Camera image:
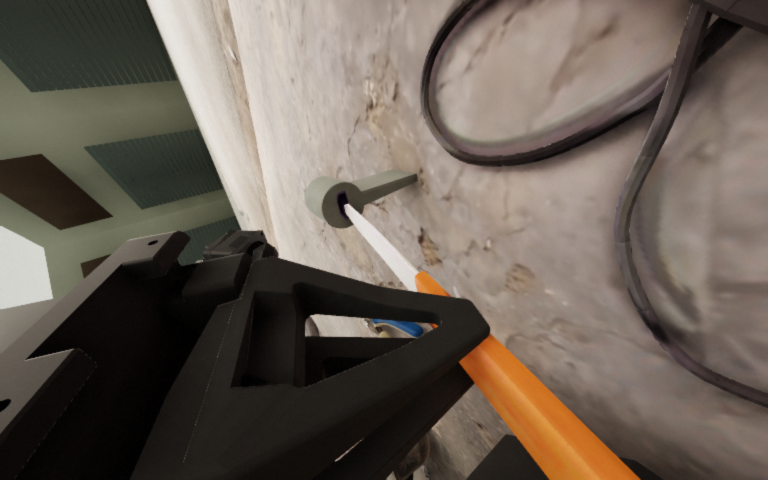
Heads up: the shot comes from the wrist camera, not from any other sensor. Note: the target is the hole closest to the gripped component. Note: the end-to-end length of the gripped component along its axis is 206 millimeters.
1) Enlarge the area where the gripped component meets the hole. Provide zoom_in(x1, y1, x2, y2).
zoom_in(320, 160, 420, 260)
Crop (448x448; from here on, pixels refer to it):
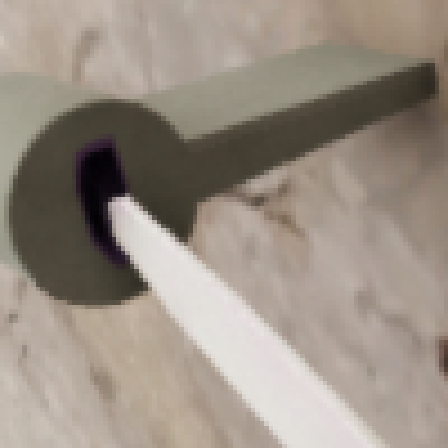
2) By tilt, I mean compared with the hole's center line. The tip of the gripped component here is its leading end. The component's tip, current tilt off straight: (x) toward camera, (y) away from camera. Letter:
y
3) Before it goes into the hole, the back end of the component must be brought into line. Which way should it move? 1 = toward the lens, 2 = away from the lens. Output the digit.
2
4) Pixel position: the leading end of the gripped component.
[115, 218]
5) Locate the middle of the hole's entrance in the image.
[108, 206]
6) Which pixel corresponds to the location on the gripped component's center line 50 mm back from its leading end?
[233, 352]
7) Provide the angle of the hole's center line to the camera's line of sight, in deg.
29°
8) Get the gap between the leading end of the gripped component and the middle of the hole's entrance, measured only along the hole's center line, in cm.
0.32 cm
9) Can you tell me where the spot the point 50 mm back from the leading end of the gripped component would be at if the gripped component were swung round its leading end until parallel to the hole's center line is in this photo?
[279, 299]
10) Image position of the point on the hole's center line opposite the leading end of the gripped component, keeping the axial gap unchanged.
[116, 210]
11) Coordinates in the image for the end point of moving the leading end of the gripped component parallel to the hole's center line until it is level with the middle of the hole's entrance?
[106, 214]
